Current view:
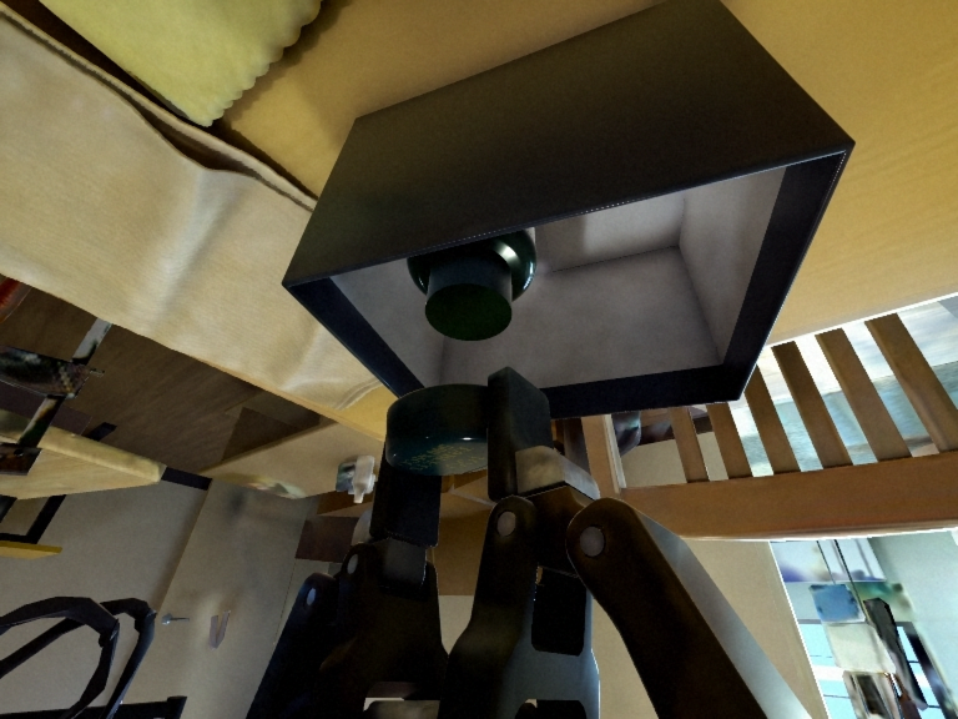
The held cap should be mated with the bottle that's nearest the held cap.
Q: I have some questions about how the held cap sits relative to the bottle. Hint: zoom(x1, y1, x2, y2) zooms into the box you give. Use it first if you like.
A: zoom(240, 210, 550, 520)
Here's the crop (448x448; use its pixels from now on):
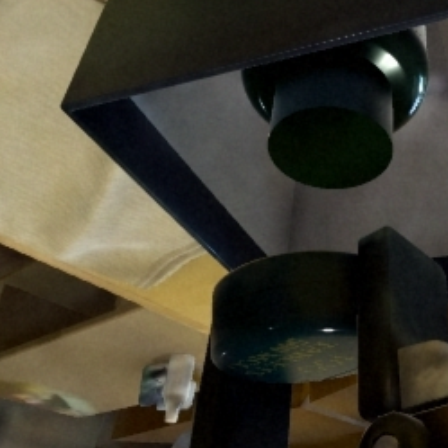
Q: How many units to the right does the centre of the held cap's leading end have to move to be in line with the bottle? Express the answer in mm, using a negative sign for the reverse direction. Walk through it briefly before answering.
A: Leading end at (304, 289), bottle at (330, 151)
Gap along the axis ≈ 35.1 mm
Pushed straight on, it lands at (315, 164)
Its miss has a component of 13.9 px to the left
Scale that way ≈ 4.02 px/mm
Offset = 13.9 / 4.02 = 3.5 mm
=> 3.5
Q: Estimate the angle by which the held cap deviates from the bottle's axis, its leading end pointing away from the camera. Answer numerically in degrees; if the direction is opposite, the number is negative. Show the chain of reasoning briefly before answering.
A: If it were straight, the held cap would be seen about 64° from end-on
It's seen about 68° from end-on
Its tail end leans 68 - 64 = 4° further from the camera, so its leading end points nearer to the camera
=> -4
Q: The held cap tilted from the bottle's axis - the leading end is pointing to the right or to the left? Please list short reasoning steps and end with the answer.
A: Leading end at (304, 289)
10 mm back along its center line: (308, 333)
If it were straight, that would be at (301, 332)
The difference has a component of 7.1 px to the right
At about 4.8 px/mm, that's 7.1 / 4.8 = 1.5 mm
Its tail end leans asin(1.5 / 10) = 9° that way, so its leading end points to the left
=> Left
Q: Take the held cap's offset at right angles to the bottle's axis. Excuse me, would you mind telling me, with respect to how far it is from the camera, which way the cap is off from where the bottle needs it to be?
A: Too far from the camera
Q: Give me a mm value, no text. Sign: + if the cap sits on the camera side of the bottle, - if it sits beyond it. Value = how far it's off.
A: -5.4
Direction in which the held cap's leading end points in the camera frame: [-0.11, -0.86, 0.49]
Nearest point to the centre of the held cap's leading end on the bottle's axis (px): (321, 279)
